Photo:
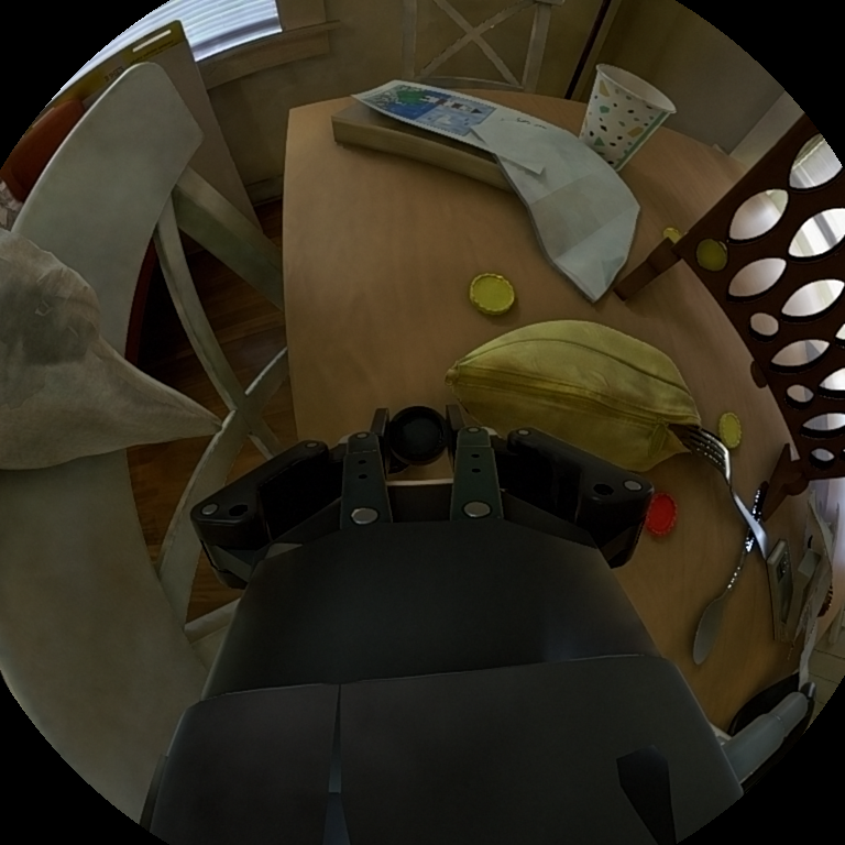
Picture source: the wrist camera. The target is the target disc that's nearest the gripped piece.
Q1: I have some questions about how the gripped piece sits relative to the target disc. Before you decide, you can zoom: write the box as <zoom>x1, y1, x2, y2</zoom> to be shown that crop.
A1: <zoom>330, 350, 510, 530</zoom>
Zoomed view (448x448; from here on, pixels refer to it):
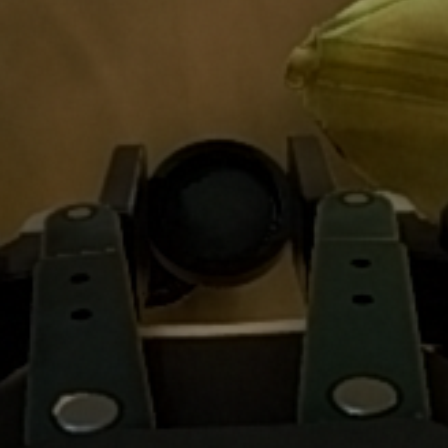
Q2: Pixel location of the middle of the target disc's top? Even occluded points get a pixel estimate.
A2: (148, 242)
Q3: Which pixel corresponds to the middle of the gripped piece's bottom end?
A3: (219, 220)
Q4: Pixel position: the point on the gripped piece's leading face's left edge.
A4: (144, 220)
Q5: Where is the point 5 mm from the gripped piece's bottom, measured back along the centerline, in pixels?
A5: (219, 209)
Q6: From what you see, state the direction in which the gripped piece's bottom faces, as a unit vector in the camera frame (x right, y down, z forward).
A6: [-0.02, 0.49, 0.87]
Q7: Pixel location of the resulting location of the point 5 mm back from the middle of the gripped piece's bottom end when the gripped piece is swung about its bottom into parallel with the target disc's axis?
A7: (219, 217)
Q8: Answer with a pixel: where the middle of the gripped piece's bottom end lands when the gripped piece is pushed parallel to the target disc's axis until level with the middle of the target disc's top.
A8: (216, 232)
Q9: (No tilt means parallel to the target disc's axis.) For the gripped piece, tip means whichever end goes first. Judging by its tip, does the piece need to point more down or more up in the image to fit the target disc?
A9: up
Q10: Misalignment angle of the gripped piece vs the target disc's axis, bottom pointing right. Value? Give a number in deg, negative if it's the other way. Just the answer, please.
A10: 1
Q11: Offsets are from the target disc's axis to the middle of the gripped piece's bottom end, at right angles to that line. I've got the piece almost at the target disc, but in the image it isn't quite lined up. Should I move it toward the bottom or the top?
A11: bottom
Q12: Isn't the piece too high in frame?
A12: Yes
